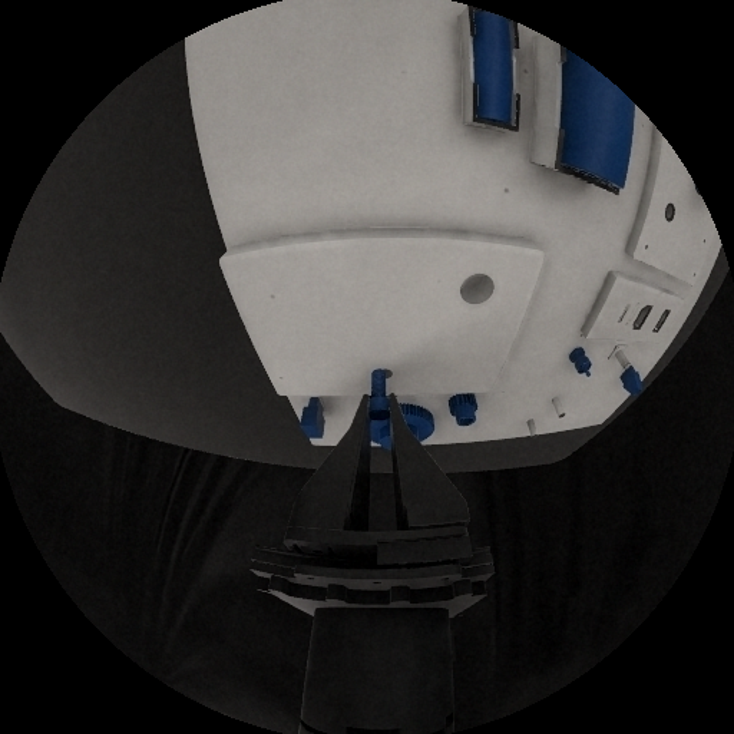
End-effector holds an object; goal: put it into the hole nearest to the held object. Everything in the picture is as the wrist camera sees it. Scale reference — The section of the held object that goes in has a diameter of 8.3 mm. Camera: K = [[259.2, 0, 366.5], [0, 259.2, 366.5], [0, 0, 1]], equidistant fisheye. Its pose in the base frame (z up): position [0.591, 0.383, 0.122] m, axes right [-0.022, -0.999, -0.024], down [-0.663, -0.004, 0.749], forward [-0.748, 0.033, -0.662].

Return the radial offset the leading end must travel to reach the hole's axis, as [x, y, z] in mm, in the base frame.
[-1.5, -3.9, 0.0]
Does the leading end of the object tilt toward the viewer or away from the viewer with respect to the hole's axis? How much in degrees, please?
Toward, 2.0°
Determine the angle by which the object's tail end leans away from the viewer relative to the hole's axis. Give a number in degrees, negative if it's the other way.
+2.0
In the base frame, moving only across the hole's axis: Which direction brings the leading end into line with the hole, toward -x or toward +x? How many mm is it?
-x, 1.5 mm
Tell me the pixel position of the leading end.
(378, 373)
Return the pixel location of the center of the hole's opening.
(385, 374)
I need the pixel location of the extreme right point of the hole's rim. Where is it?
(392, 374)
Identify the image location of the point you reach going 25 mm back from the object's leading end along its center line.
(379, 409)
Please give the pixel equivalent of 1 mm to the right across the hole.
1.7
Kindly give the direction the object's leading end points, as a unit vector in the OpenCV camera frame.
[0.02, -0.77, 0.64]
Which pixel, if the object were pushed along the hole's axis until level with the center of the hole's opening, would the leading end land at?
(378, 372)
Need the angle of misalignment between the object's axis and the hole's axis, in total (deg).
2.0°
